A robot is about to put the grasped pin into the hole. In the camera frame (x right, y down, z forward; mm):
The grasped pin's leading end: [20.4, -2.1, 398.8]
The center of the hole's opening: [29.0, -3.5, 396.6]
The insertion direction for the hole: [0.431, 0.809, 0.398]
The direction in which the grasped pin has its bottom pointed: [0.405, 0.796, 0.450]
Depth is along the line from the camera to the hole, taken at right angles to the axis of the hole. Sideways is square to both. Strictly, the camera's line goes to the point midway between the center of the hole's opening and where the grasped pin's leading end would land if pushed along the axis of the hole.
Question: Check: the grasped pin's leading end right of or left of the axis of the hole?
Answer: left
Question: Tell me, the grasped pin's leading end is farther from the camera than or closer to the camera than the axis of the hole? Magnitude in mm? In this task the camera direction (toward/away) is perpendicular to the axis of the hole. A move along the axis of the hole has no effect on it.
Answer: farther, 2.6 mm
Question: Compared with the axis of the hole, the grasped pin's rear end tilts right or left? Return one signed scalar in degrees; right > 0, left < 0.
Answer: 1
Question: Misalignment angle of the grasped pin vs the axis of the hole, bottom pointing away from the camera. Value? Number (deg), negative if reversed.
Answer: 3
